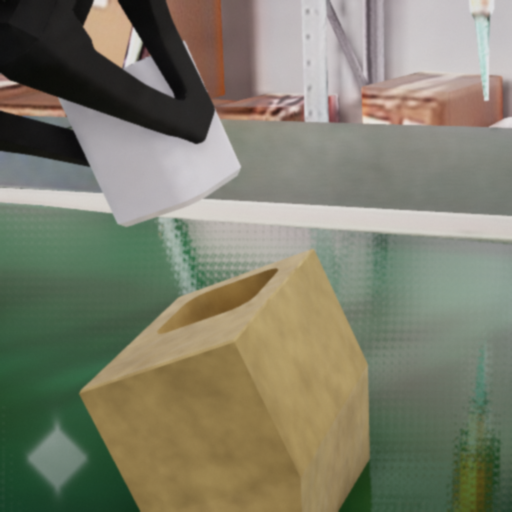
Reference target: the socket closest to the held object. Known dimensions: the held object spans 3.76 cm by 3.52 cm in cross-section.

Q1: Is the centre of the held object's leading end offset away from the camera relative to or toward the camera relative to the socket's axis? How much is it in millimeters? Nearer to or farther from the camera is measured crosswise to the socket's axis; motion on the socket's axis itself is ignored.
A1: 3.3 mm away

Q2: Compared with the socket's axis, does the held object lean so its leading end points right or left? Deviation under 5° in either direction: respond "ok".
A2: ok

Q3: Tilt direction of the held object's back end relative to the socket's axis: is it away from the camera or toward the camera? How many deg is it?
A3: 0°

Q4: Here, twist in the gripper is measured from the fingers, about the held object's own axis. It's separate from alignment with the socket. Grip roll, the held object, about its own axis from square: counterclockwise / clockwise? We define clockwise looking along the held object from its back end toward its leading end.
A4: Counterclockwise

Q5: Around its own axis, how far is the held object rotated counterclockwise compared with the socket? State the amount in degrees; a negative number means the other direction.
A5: -9

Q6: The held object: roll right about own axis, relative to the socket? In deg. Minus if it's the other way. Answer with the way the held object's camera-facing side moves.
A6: -9
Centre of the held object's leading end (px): [181, 200]
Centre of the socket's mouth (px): [218, 300]
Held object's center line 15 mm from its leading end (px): [163, 159]
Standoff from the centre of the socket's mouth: 35.4 mm
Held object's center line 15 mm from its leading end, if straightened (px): [162, 159]
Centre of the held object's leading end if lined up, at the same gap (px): [172, 206]
